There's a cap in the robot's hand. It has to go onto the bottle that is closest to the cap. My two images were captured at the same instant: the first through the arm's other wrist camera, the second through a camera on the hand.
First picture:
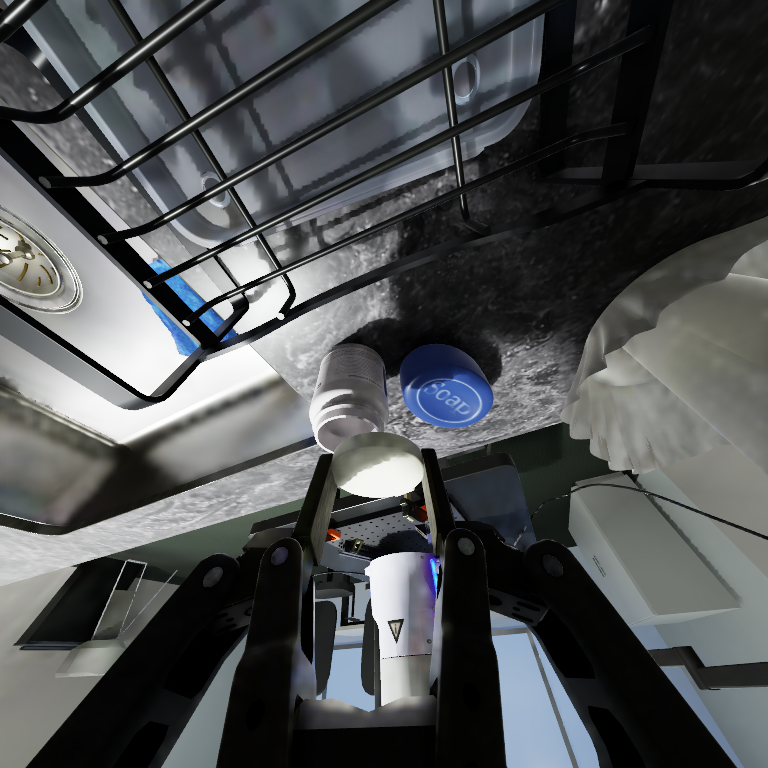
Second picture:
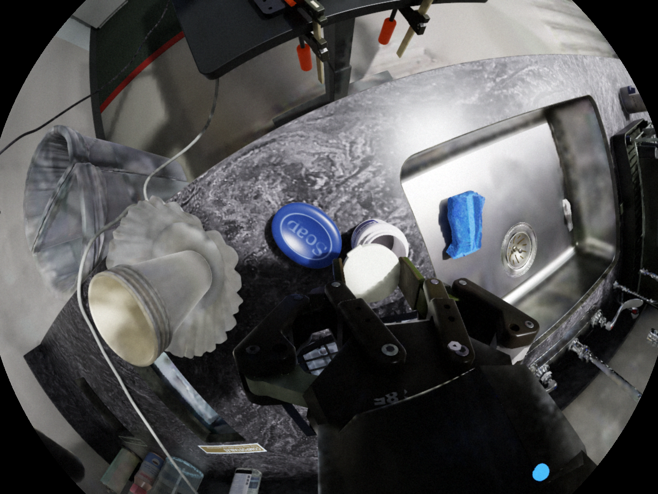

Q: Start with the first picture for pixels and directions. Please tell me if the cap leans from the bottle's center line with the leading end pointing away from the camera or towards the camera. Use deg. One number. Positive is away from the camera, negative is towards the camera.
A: +2.1
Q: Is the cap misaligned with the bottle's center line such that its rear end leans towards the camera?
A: Yes
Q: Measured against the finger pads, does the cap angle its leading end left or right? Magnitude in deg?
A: 0.4° right
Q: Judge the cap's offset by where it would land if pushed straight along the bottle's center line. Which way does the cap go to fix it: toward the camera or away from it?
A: Away from the camera, 9 mm.
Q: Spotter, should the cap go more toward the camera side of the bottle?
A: No
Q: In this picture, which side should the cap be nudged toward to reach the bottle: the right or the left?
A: It should be nudged toward the left.
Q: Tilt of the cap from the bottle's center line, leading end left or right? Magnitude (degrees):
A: 2.2° right
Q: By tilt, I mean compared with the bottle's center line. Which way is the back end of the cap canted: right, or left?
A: It's canted left.
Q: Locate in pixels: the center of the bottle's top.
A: (348, 437)
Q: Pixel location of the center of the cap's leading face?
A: (377, 460)
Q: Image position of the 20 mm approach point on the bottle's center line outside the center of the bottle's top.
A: (345, 470)
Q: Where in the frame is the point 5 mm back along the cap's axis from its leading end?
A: (377, 470)
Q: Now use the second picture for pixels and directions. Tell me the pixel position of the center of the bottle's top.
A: (386, 255)
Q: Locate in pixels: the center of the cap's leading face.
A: (370, 271)
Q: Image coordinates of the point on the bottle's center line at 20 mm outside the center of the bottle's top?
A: (392, 261)
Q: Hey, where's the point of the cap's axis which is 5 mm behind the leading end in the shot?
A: (371, 274)
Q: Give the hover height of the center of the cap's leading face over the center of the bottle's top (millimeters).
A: 20
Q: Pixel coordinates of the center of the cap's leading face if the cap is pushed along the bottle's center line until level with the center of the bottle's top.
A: (366, 264)
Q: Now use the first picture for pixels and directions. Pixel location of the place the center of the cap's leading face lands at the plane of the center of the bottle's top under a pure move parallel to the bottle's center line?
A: (376, 428)
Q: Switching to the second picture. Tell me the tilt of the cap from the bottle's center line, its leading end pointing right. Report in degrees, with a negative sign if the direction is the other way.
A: -2.0
